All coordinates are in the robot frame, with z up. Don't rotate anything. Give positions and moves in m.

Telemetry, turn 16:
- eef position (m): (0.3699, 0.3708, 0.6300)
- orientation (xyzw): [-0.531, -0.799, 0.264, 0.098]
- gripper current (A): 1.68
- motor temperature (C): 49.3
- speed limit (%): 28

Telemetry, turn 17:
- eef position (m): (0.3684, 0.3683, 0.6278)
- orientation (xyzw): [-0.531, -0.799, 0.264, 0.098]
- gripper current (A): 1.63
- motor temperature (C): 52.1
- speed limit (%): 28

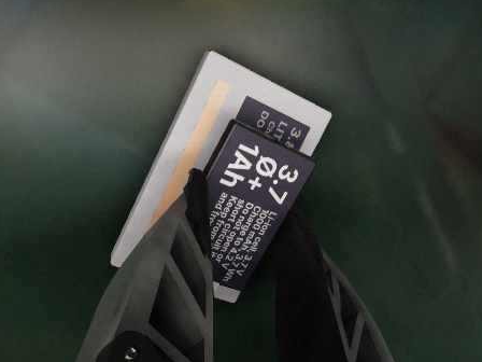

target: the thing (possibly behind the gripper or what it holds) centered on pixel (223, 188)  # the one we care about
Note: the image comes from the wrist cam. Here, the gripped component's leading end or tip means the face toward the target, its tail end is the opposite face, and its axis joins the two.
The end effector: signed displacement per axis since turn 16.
(-0.0015, -0.0025, -0.0022)
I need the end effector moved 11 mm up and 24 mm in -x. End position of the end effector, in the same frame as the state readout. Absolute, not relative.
(0.3444, 0.3683, 0.6388)
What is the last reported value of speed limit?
28%
